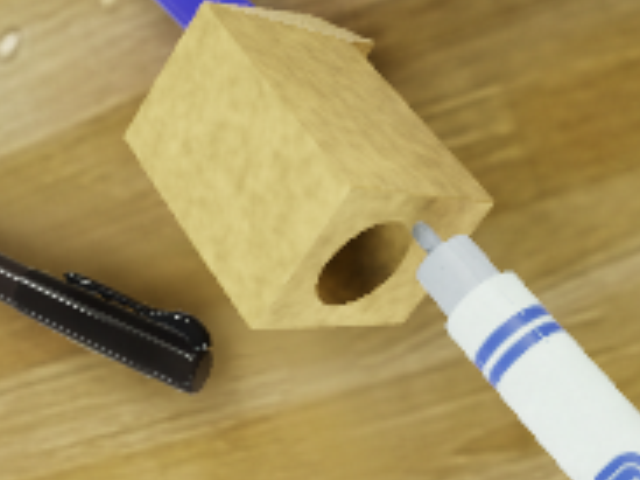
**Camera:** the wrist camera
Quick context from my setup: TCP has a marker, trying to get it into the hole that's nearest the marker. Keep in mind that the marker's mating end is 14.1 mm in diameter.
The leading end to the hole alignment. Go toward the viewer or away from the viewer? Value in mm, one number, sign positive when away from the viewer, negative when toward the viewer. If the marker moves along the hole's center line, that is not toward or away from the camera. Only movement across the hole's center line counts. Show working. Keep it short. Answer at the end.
Leading end at (415, 224), hole at (364, 264)
Gap along the axis ≈ 0.9 mm
Pushed straight in, it lands at (412, 220)
Its miss has a component of 3.0 px toward the viewer
Scale that way ≈ 2.88 px/mm
Offset = 3.0 / 2.88 = 1.0 mm
Answer: 1.0
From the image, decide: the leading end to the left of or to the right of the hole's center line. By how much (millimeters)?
right, 10.7 mm
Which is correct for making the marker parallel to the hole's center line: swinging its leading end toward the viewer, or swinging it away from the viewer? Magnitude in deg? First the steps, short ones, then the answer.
If it were straight, the marker would be seen about 62° from end-on
It's seen about 65° from end-on
Its rear end leans 65 - 62 = 3° away from the viewer, so its leading end points toward the viewer
Answer: away, 3°
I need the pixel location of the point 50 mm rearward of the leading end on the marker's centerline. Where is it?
(612, 454)
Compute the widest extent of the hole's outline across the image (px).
115 px
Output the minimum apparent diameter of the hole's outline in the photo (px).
55 px
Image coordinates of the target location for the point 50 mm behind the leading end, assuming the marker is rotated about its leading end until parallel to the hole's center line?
(611, 449)
